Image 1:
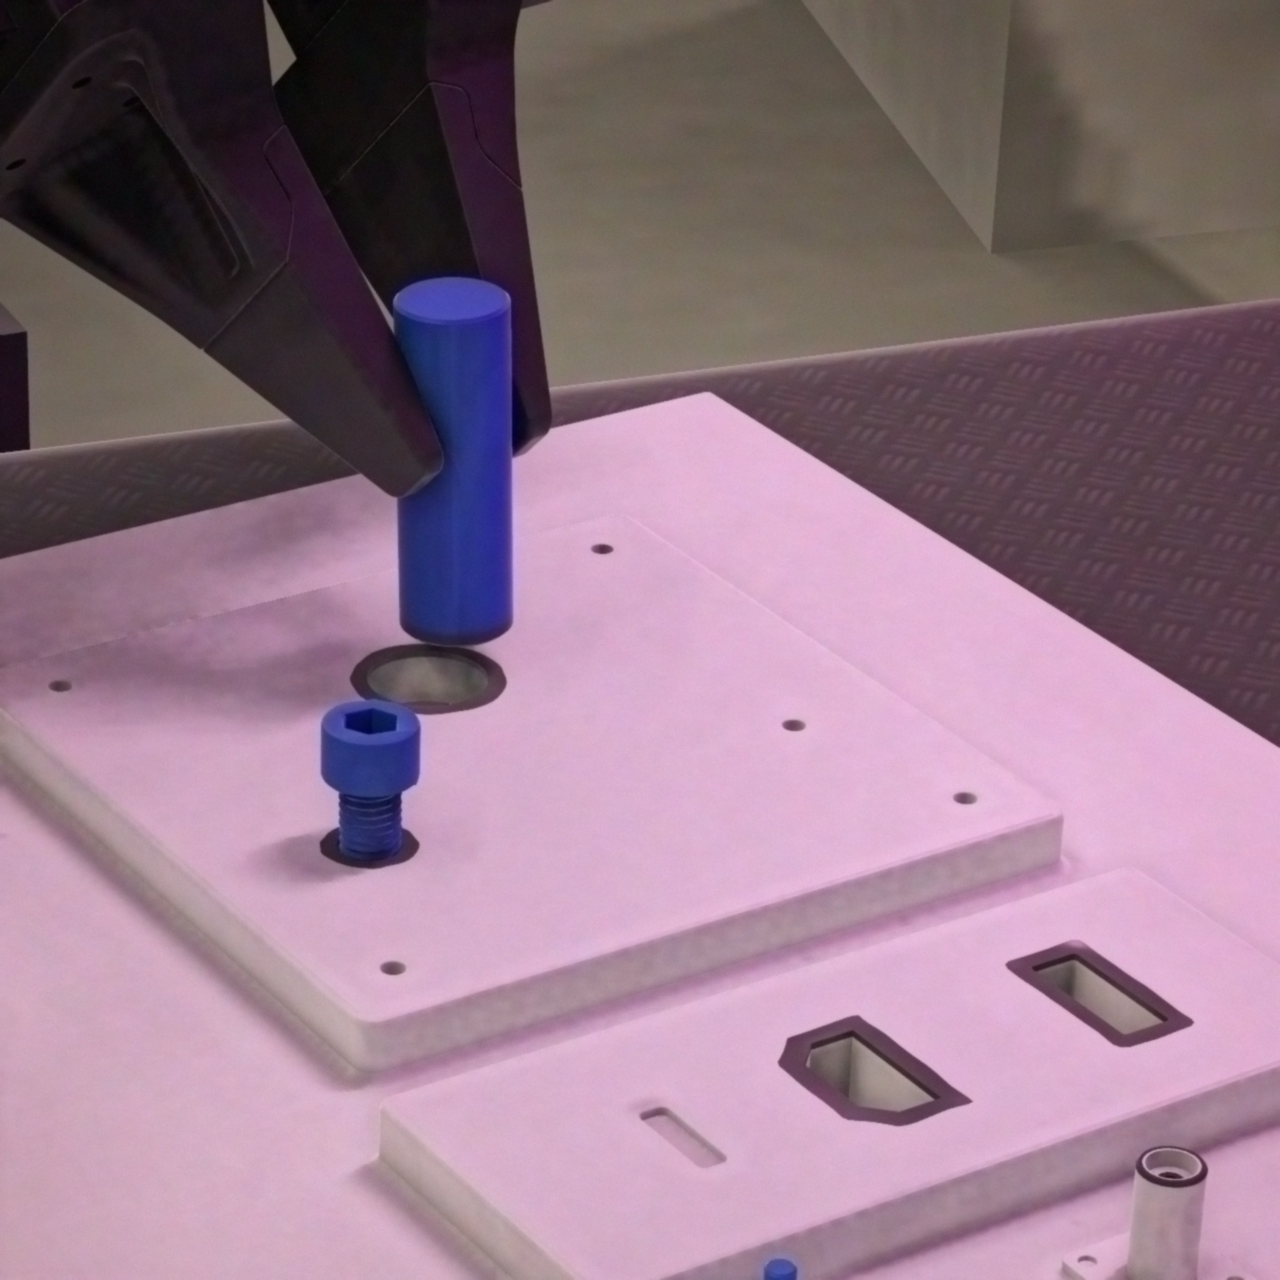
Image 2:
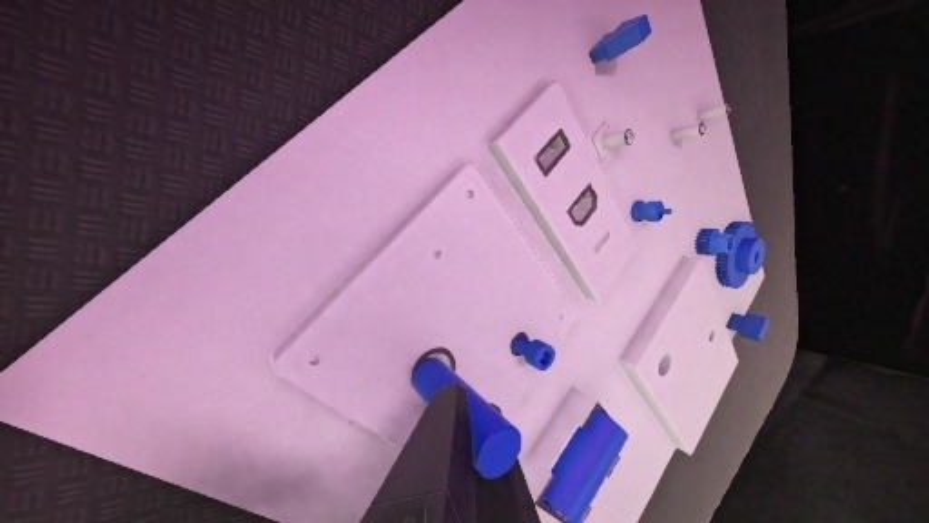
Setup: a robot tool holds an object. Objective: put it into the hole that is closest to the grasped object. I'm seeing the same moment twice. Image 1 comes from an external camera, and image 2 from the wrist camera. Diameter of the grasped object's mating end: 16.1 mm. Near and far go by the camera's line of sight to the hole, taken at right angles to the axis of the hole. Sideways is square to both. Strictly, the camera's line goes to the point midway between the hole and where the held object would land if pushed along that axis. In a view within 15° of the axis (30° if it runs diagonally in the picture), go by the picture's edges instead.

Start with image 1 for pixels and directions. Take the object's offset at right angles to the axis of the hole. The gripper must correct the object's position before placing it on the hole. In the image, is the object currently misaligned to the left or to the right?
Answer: To the right
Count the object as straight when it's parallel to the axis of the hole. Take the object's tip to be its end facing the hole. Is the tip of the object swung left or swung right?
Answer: It's swung right.
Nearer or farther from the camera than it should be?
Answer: farther
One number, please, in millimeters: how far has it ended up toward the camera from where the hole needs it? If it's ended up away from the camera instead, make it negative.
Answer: -5.2 mm
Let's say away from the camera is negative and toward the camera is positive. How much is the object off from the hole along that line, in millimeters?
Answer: -5.2 mm
